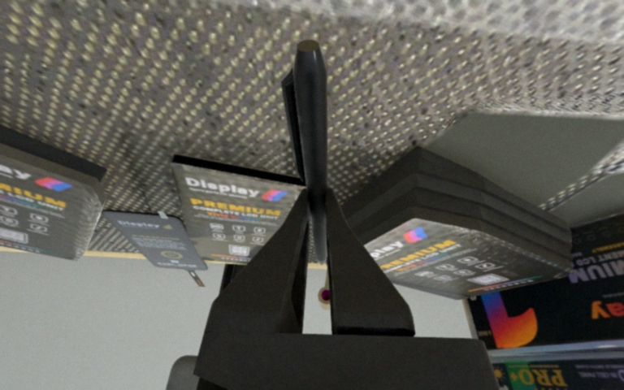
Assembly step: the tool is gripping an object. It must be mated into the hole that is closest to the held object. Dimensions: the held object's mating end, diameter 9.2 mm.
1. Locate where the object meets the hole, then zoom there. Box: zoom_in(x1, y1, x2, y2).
zoom_in(270, 220, 370, 320)
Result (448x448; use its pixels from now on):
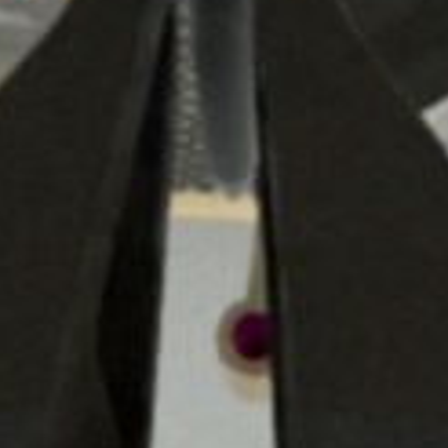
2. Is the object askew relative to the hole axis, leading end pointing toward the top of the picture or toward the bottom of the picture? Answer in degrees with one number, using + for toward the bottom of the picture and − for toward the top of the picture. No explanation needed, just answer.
-1
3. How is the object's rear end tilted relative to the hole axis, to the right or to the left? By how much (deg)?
Right, 1°
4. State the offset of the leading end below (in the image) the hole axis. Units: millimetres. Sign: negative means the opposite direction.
-2.3
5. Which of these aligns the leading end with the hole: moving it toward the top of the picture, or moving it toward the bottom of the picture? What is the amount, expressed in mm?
Down, 2.3 mm
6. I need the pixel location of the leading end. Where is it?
(233, 198)
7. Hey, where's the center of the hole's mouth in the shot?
(254, 336)
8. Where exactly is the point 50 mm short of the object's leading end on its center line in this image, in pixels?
(226, 84)
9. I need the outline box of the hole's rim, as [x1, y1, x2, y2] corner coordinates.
[233, 314, 276, 358]
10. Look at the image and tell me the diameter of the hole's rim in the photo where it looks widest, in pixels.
44 px
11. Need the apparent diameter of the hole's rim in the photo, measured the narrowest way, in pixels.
42 px
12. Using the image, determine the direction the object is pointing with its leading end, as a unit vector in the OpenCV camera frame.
[0.05, 0.54, 0.84]
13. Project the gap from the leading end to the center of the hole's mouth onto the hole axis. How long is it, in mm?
Hard to tell from nearly end-on: roughly 75 to 106 mm. A look from the side would settle it.
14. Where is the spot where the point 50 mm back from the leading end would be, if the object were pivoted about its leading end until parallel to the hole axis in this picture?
(222, 78)
